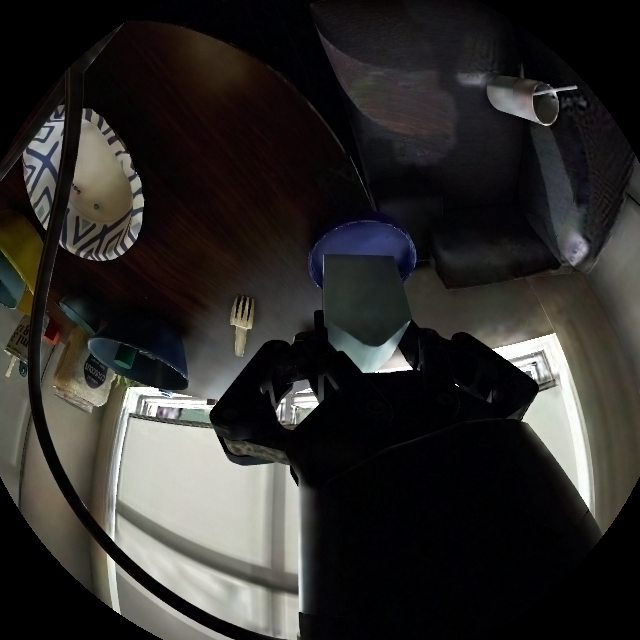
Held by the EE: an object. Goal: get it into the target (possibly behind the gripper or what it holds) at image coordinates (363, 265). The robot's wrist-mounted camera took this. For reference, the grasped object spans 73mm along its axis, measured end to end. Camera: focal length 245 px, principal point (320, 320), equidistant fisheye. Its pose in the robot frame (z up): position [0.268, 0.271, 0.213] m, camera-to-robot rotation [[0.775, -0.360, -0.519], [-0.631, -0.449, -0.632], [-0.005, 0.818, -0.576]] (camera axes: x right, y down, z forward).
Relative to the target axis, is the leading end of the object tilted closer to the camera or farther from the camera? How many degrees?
1 degree closer
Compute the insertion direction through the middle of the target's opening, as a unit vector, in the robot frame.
[0.00, 0.00, -1.00]
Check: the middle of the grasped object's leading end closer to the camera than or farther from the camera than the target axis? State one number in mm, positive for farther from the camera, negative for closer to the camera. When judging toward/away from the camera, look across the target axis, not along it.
-7
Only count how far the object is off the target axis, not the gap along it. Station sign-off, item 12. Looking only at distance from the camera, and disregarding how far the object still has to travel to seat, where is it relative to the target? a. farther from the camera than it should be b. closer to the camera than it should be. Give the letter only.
b
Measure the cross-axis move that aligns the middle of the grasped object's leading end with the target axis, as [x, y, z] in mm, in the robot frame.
[3.9, -10.1, 0.0]
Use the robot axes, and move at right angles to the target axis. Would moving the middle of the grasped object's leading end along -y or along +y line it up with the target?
-y
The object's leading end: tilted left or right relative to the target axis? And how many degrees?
1 degree left
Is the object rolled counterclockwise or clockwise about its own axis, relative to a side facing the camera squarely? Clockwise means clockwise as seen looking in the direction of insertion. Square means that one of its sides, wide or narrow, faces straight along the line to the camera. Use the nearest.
clockwise
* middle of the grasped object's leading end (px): (355, 279)
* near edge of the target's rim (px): (356, 221)
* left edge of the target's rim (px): (311, 273)
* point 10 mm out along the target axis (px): (364, 273)
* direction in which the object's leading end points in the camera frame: [-0.02, -0.82, 0.57]
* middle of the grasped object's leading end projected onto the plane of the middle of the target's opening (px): (352, 260)
